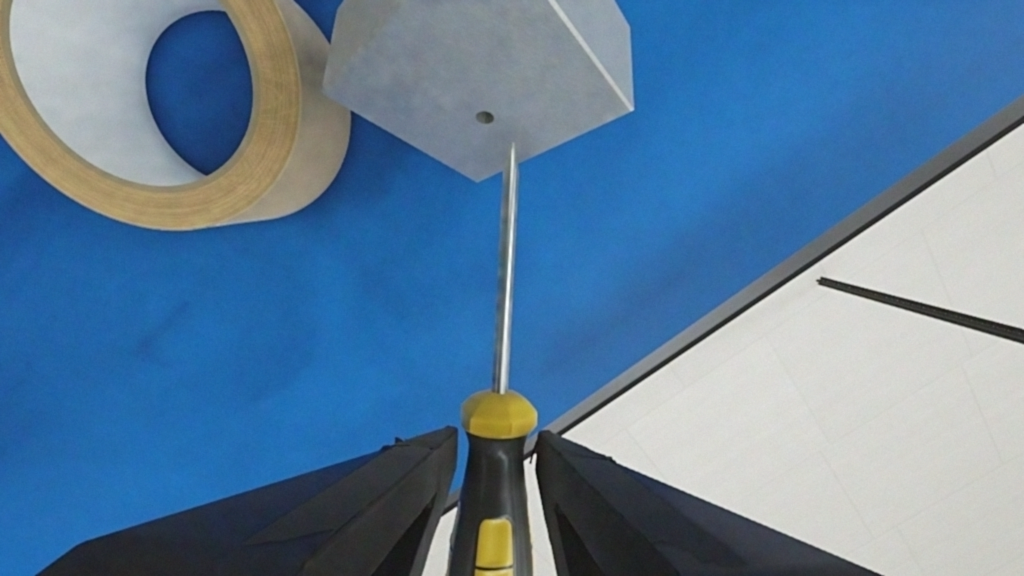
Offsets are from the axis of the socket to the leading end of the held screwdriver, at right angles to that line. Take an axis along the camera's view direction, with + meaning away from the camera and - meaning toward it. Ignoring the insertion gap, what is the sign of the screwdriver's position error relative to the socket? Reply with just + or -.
+

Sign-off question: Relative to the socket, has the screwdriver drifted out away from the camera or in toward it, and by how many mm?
Out away from the camera, 1.8 mm

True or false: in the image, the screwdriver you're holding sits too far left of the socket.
False

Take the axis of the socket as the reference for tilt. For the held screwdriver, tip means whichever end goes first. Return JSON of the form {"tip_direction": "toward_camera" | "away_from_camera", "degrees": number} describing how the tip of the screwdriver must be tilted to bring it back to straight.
{"tip_direction": "away_from_camera", "degrees": 12}

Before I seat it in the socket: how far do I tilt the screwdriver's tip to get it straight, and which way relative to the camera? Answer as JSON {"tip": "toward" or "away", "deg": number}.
{"tip": "away", "deg": 12}
